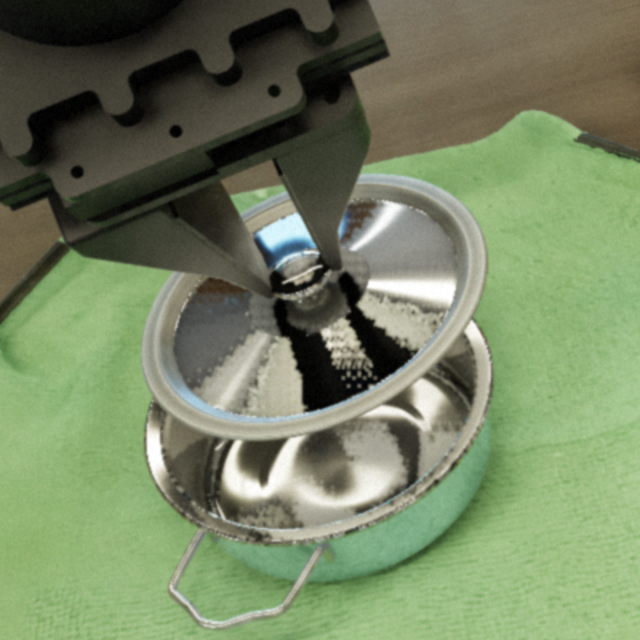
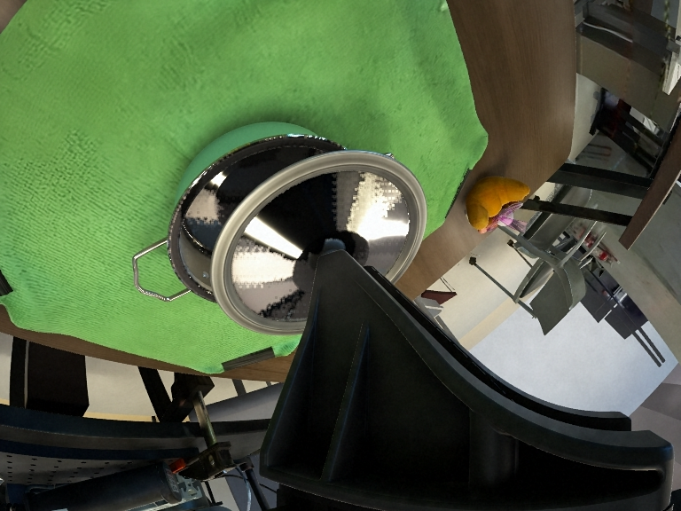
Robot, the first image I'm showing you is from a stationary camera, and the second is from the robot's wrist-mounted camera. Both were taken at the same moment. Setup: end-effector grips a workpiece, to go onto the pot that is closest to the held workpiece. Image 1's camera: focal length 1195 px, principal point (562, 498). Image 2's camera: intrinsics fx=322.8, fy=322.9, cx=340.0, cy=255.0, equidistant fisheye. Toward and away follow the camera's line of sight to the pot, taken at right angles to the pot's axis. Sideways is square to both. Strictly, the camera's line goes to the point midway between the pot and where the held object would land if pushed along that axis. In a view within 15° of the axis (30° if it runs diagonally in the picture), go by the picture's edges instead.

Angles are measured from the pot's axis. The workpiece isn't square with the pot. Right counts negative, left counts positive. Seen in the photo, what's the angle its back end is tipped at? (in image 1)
4.7°

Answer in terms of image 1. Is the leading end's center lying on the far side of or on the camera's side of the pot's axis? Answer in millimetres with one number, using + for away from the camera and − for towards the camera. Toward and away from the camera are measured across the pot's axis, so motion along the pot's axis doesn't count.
11.1

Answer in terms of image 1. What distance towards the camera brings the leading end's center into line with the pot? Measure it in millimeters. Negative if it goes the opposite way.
11.1

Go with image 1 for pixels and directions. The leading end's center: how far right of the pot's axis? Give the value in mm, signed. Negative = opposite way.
9.4

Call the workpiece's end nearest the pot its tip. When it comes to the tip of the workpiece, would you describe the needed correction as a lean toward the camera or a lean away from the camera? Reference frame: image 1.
Away

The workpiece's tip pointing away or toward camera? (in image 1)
toward
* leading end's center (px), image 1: (314, 302)
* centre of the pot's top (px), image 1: (317, 395)
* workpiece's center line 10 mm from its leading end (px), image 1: (300, 275)
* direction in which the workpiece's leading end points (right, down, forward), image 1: [0.22, 0.58, 0.78]
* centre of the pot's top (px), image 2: (278, 237)
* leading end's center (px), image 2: (327, 257)
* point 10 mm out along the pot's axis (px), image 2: (285, 251)
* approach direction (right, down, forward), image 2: [-0.45, -0.68, 0.57]
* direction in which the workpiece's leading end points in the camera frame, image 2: [-0.43, -0.64, 0.64]
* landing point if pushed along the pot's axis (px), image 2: (307, 225)
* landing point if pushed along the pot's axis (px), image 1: (337, 357)

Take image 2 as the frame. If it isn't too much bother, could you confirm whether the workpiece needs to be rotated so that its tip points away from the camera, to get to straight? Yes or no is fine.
No

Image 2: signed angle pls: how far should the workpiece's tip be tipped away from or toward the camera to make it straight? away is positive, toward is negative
-5.2°

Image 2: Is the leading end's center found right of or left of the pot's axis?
right

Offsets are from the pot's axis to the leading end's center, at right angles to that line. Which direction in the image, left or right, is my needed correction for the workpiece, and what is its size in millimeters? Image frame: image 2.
Left, 14.3 mm
